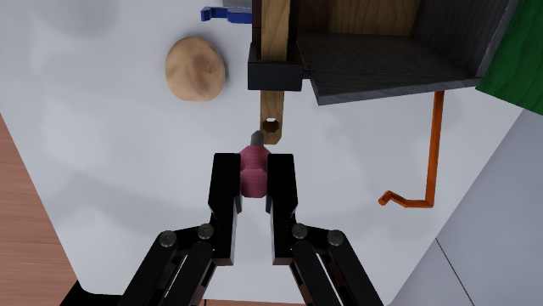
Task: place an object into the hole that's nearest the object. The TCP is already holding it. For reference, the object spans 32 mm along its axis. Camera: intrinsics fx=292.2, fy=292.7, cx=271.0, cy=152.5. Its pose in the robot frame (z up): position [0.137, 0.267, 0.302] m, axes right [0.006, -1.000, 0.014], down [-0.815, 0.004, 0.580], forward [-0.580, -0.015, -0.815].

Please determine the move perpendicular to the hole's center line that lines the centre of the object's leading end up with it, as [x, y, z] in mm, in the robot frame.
[2.6, -5.2, 0.0]

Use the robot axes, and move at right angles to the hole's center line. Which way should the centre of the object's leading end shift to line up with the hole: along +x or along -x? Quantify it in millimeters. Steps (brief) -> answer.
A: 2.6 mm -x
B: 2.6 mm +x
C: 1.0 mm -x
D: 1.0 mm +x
Move right ≈ 5.2 mm, along [-0.02, -1.00, 0.00]
Move to the far side ≈ -2.7 mm, along [-1.00, 0.02, 0.00]
x: 5.2 × -0.02 + -2.7 × -1.0 = 2.6 mm
Answer: B

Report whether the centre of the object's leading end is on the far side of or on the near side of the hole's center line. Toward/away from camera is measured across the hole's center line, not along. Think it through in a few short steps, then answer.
Leading end at [258, 132], hole at [271, 125]
Gap along the axis ≈ 1.2 mm
Pushed straight in, it lands at [258, 130]
Its miss has a component of 5.7 px to the far side
Scale that way ≈ 2.14 px/mm
Offset = 5.7 / 2.14 = 2.7 mm
Answer: far side

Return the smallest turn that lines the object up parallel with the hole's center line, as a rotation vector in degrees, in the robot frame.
[1, -1, 0]

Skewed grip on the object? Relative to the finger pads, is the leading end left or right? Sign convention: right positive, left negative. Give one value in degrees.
3

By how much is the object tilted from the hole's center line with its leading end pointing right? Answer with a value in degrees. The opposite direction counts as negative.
1

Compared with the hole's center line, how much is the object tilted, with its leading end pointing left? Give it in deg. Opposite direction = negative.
-1
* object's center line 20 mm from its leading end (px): [255, 161]
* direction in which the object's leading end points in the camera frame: [0.01, -0.57, 0.82]
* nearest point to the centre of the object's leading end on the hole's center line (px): [271, 126]
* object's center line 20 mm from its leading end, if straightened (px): [257, 162]
